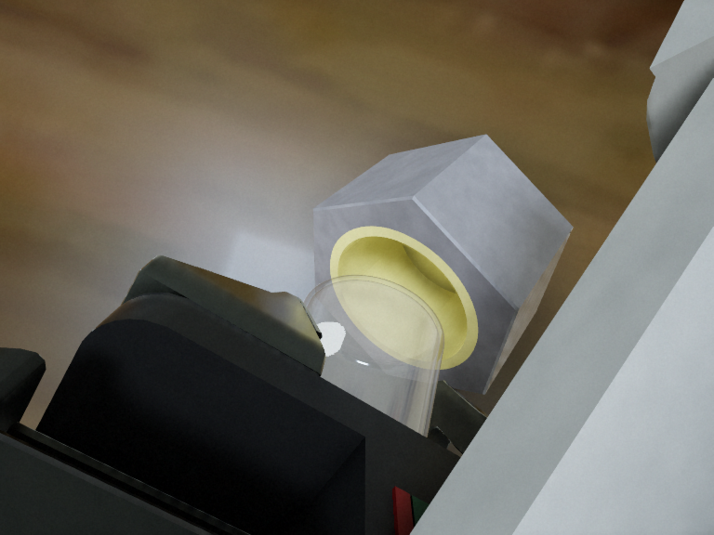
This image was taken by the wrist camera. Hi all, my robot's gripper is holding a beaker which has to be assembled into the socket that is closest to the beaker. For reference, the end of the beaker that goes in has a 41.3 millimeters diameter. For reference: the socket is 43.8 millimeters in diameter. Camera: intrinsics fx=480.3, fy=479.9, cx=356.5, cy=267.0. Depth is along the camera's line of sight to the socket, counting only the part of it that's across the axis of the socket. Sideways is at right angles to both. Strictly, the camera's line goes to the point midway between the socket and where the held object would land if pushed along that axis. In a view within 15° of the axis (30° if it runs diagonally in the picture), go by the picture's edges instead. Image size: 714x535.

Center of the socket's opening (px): (397, 302)
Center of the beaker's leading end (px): (374, 320)
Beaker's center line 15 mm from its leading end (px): (360, 362)
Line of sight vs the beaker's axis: 52°
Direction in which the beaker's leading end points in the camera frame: [0.27, -0.68, 0.68]
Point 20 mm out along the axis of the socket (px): (356, 345)
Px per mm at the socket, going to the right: 3.5
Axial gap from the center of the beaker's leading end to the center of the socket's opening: 7 mm
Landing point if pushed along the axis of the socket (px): (388, 305)
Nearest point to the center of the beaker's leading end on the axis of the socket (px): (383, 317)
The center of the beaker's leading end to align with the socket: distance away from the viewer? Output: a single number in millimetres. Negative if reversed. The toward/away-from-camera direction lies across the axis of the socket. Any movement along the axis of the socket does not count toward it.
-4
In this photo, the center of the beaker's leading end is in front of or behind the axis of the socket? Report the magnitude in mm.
4 mm behind
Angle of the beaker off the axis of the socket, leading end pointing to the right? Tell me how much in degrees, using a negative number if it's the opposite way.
-20
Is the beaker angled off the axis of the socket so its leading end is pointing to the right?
No
